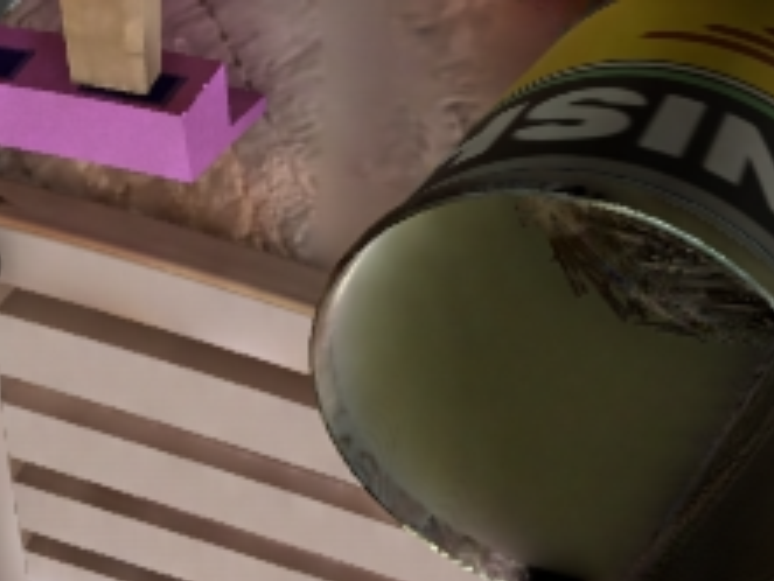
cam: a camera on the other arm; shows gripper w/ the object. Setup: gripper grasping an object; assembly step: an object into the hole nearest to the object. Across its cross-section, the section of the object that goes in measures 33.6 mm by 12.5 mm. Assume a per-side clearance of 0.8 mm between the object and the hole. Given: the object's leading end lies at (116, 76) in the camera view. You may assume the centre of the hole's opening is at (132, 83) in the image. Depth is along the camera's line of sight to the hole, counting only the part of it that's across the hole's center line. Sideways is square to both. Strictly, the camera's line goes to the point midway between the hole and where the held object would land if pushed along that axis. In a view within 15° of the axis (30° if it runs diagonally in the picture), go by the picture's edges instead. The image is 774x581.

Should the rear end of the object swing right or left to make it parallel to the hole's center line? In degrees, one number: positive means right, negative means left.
-2
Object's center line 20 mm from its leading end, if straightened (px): (110, 39)
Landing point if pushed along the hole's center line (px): (117, 82)
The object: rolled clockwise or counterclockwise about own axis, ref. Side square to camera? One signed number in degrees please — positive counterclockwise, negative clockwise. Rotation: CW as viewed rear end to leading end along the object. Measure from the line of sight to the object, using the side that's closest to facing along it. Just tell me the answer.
-31
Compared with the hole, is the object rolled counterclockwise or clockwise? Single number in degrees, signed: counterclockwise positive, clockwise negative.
+6
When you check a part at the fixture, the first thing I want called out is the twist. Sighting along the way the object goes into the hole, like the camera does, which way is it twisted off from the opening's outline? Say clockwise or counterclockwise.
counterclockwise
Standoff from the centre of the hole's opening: 3.2 mm
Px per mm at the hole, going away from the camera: 1.6
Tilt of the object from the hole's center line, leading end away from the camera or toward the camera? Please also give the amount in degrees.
12 degrees away
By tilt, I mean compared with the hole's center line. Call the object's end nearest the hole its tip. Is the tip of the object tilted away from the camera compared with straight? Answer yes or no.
yes
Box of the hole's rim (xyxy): [85, 64, 179, 103]
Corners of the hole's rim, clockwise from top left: (105, 64), (179, 78), (160, 103), (85, 89)
